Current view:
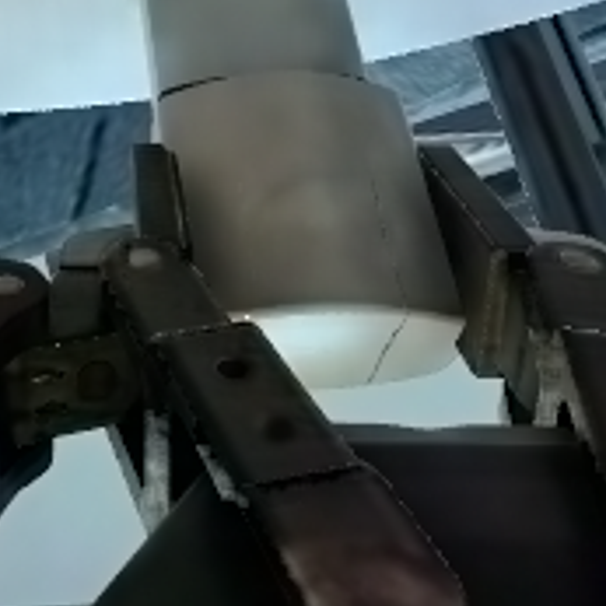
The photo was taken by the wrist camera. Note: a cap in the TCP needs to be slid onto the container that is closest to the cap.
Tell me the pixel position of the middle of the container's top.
(259, 105)

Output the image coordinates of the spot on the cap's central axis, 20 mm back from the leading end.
(289, 214)

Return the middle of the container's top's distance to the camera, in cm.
18.1 cm

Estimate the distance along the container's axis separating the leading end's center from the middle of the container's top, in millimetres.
4.1

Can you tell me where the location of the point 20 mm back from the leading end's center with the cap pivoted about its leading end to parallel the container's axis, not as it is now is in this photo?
(292, 224)

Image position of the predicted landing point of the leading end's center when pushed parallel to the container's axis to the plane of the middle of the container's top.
(269, 104)

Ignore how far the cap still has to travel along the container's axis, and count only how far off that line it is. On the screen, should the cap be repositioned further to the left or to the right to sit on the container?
It should be repositioned further to the left.

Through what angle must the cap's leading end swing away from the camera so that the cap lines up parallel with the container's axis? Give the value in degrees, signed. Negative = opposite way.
-11.7

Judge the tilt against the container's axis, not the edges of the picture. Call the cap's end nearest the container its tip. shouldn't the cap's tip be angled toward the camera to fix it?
yes
